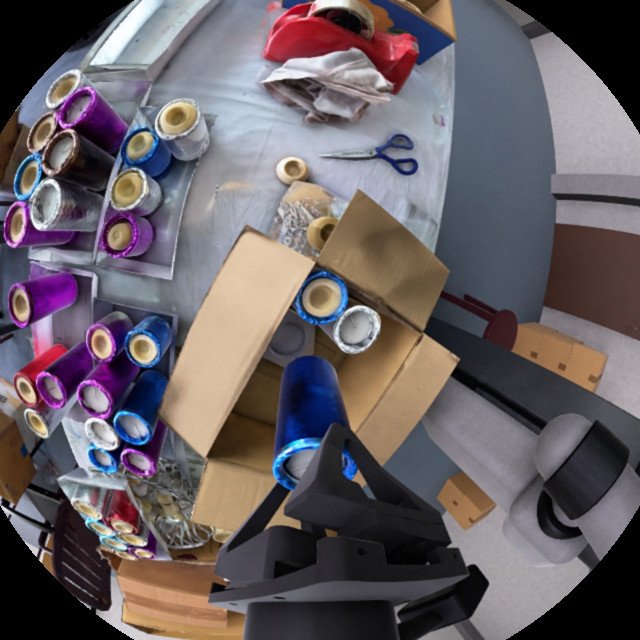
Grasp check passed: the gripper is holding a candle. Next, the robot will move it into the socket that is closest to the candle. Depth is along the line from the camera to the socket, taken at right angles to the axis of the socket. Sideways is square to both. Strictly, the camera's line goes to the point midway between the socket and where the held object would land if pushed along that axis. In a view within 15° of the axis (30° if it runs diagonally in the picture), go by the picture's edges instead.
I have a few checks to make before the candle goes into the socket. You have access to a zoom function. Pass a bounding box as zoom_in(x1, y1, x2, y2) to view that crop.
zoom_in(260, 300, 470, 510)
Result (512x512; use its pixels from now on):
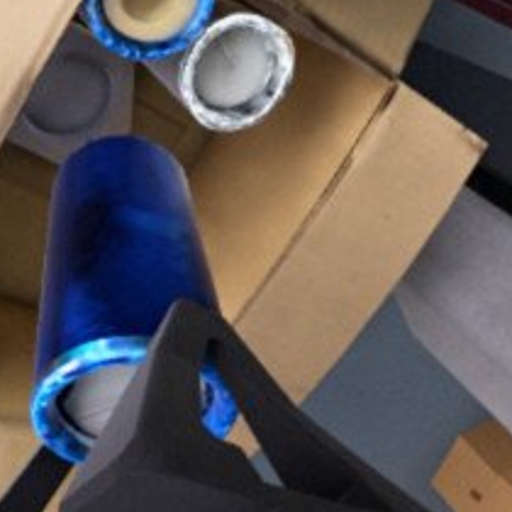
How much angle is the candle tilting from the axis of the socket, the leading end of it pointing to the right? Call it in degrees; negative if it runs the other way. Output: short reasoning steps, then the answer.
Leading end at [120, 192]
50 mm back along its center line: [126, 274]
If it were straight, that would be at [162, 267]
The difference has a component of 34.9 px to the left
At about 3.17 px/mm, that's 34.9 / 3.17 = 11.0 mm
Its tail end leans asin(11.0 / 50) = 13° that way, so its leading end points to the right
=> 13
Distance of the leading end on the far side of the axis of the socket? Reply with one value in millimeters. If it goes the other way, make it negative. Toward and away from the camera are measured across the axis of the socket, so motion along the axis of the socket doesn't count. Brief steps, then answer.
Leading end at [120, 192], socket at [69, 99]
Gap along the axis ≈ 107.0 mm
Pushed straight in, it lands at [68, 96]
Its miss has a component of 3.6 px nearer to the camera
Scale that way ≈ 1.71 px/mm
Offset = 3.6 / 1.71 = 2.1 mm
=> -2.1
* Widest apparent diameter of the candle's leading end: 132 px
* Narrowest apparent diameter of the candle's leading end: 112 px
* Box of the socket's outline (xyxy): [19, 52, 116, 144]
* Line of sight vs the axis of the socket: 23°
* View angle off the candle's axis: 32°
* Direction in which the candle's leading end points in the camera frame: [-0.07, -0.32, 0.95]
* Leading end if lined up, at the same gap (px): [121, 197]
